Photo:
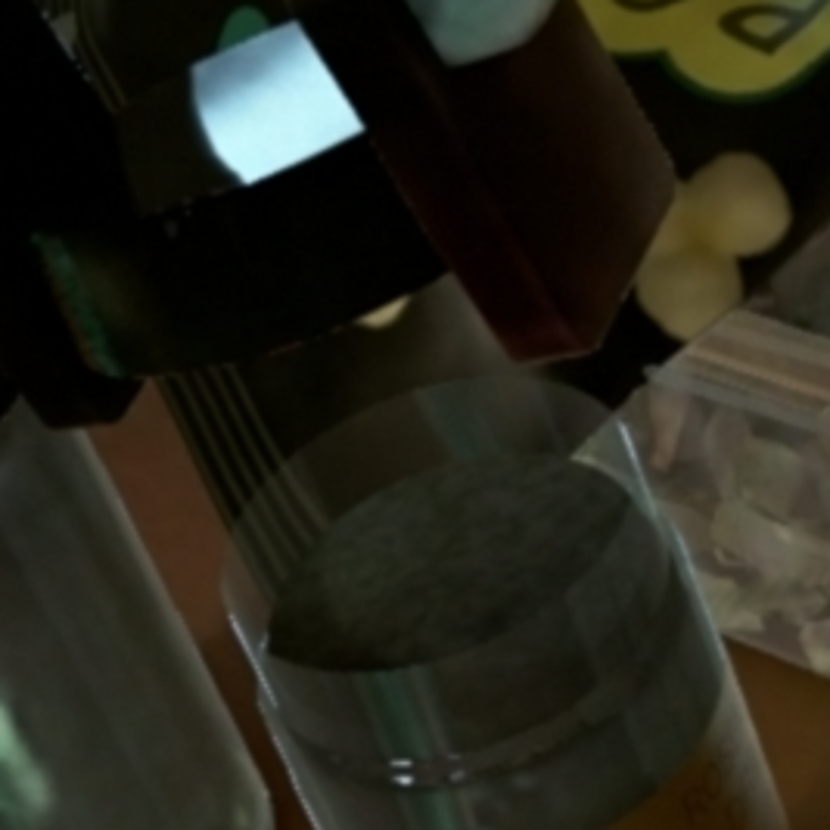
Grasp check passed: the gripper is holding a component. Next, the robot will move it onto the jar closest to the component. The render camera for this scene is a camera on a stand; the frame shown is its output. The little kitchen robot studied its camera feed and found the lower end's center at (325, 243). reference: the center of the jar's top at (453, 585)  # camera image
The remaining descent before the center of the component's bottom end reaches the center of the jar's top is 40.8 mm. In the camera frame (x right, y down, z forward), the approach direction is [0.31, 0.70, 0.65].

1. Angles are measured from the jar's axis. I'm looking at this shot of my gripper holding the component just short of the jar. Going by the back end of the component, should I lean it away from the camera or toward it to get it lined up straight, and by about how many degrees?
Toward the camera, 15°
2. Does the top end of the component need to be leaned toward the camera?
Yes
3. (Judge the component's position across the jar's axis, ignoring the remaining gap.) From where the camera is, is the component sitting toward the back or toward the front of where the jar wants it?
front
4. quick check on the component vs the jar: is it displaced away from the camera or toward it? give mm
toward the camera, 3.4 mm
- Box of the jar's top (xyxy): [268, 454, 645, 727]
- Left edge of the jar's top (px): (268, 665)
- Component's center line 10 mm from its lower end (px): (277, 133)
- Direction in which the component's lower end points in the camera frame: [0.37, 0.82, 0.43]
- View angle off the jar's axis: 52 degrees
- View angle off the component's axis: 73 degrees
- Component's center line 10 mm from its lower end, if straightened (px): (283, 144)
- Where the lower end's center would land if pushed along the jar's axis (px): (477, 601)
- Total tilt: 15 degrees
